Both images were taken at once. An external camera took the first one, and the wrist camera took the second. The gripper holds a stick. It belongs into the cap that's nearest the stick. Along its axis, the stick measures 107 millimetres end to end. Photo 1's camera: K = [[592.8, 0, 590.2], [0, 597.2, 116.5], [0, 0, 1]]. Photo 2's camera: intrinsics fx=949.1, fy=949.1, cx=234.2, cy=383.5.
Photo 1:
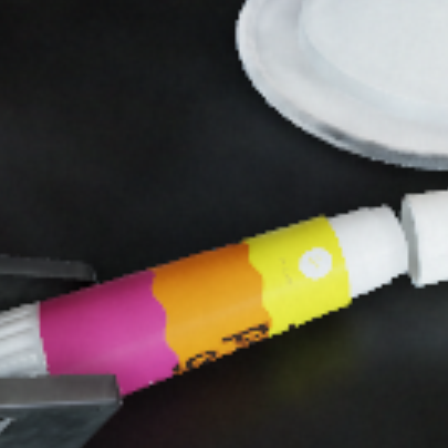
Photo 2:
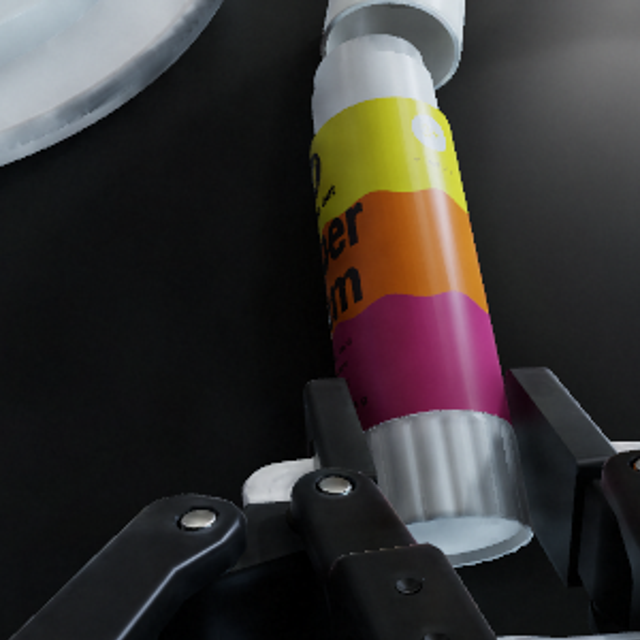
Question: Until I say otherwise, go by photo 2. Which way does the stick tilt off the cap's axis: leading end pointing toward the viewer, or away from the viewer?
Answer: Away
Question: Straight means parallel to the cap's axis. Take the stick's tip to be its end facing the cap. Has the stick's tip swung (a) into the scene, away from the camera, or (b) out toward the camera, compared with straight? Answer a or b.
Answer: a
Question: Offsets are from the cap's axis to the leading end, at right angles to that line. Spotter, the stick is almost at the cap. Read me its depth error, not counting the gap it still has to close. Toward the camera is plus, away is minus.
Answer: -2.6 mm
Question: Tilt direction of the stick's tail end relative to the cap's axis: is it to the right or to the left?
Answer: Right
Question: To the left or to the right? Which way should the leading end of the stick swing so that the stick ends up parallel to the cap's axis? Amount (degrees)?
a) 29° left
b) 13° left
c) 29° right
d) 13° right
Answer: d
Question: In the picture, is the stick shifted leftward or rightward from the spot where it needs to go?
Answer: It's shifted leftward.
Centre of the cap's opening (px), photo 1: (410, 240)
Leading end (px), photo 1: (394, 238)
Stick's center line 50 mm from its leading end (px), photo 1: (229, 297)
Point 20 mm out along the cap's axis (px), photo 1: (347, 252)
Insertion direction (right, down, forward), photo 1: [0.88, -0.09, 0.47]
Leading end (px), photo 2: (368, 75)
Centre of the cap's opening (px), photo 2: (389, 53)
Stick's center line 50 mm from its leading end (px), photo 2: (399, 264)
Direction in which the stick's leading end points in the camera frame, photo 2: [-0.06, -0.89, 0.46]
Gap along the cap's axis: 4.4 mm
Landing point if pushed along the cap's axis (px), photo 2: (370, 60)
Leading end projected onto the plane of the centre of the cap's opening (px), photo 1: (407, 236)
